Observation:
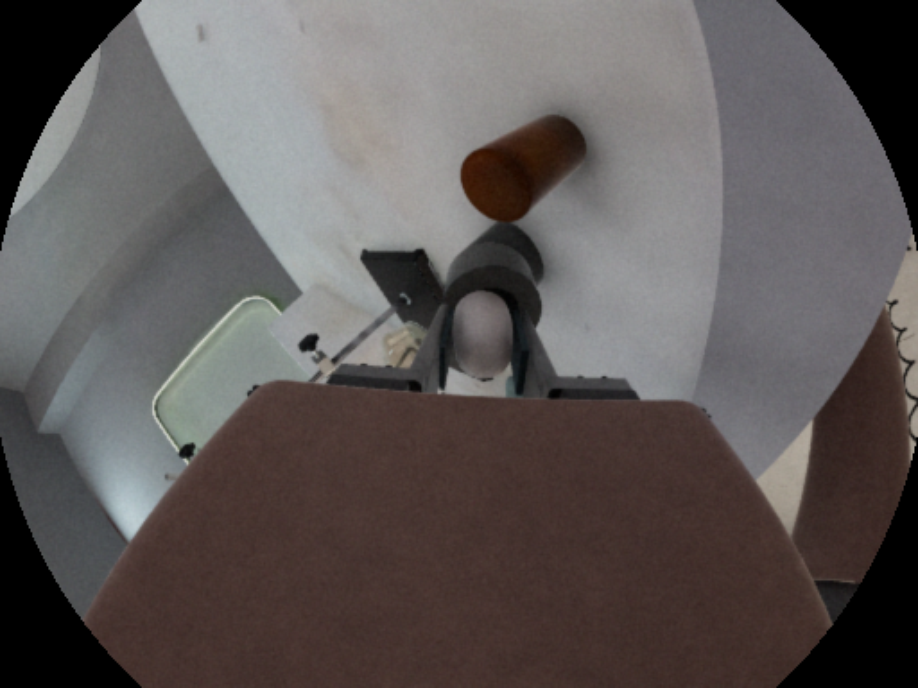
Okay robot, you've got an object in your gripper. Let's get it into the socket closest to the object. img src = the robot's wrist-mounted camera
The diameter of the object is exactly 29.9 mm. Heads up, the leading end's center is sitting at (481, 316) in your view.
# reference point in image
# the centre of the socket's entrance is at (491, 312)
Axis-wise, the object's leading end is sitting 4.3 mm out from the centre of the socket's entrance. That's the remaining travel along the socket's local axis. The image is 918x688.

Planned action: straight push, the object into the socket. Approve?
No. Swing the object's tail end 8° farther from the camera, pivoting on its leading end. Shift the object 5.6 mm right and 0.7 mm farther from the camera. Then guide it straight in.
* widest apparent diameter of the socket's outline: 56 px
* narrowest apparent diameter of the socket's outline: 47 px
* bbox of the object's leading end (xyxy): [454, 290, 509, 340]
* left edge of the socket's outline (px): (463, 314)
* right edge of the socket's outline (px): (519, 311)
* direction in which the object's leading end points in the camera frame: [0.04, -0.49, 0.87]
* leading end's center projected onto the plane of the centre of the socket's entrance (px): (481, 312)
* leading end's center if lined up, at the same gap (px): (492, 316)
